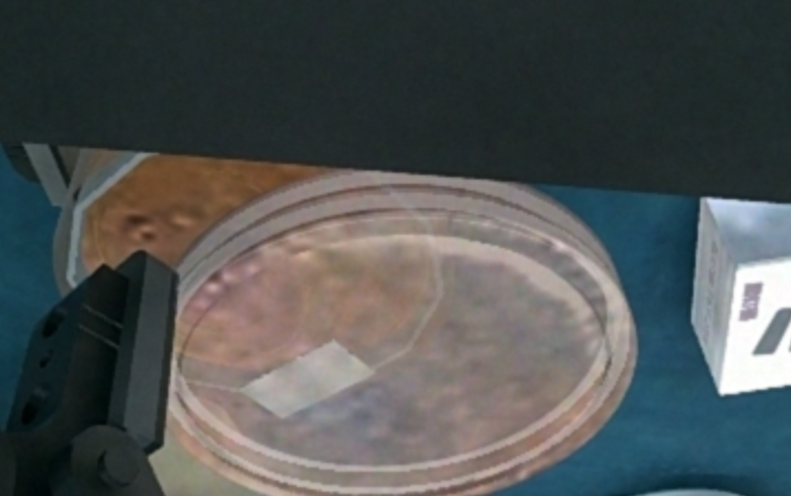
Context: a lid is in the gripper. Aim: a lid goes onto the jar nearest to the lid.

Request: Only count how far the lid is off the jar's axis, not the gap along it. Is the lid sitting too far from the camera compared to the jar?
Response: No
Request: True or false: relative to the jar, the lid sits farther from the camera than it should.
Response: False
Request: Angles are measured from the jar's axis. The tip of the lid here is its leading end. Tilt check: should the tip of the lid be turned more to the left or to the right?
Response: right
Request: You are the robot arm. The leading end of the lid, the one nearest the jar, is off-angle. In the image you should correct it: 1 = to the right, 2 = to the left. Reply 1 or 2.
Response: 1
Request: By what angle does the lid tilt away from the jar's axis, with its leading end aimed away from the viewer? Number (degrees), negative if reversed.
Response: +1
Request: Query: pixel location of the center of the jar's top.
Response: (258, 286)
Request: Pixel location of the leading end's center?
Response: (390, 345)
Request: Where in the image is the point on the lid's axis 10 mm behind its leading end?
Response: (393, 387)
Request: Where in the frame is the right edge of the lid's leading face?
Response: (612, 346)
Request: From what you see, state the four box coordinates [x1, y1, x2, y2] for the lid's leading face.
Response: [158, 161, 621, 467]
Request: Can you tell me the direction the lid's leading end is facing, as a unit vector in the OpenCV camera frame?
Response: [-0.05, -0.73, 0.68]
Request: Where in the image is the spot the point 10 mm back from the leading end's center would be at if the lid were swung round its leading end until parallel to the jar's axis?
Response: (392, 387)
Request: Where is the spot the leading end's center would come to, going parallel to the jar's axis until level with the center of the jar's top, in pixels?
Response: (386, 267)
